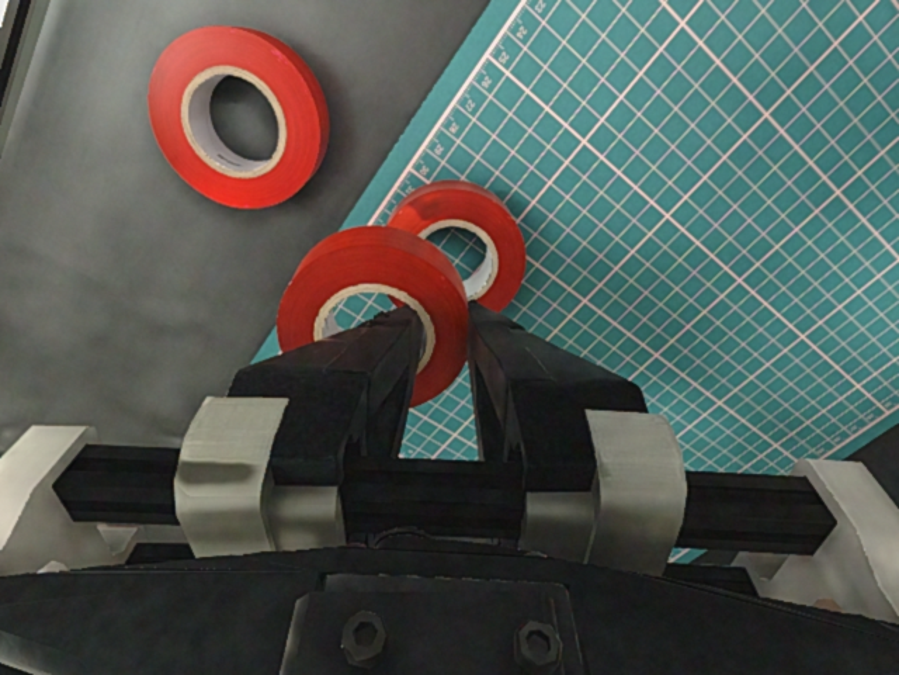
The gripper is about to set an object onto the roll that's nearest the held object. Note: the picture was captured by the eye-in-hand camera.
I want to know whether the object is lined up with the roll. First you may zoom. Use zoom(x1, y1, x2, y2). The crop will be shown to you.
zoom(110, 0, 640, 530)
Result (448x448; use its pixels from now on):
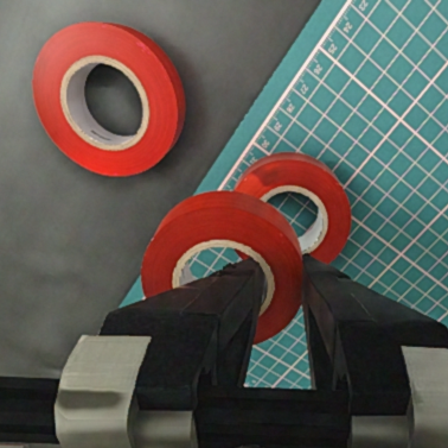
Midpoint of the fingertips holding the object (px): x=286, y=270
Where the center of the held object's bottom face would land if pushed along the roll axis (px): x=236, y=225

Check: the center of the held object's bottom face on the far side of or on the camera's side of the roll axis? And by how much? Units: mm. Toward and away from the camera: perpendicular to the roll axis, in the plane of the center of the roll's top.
2.9 mm to the far side

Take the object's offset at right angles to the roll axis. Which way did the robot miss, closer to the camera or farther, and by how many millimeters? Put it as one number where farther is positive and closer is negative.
+2.9 mm
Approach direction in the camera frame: [-0.02, -0.50, 0.87]
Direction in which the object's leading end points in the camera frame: [-0.03, -0.51, 0.86]
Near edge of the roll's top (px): x=295, y=160
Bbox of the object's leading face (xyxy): [153, 189, 302, 323]
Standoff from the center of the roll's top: 38.5 mm
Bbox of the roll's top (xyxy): [226, 161, 352, 278]
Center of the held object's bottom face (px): x=228, y=262
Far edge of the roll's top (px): x=282, y=279
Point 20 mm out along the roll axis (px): x=289, y=241
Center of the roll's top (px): x=288, y=224
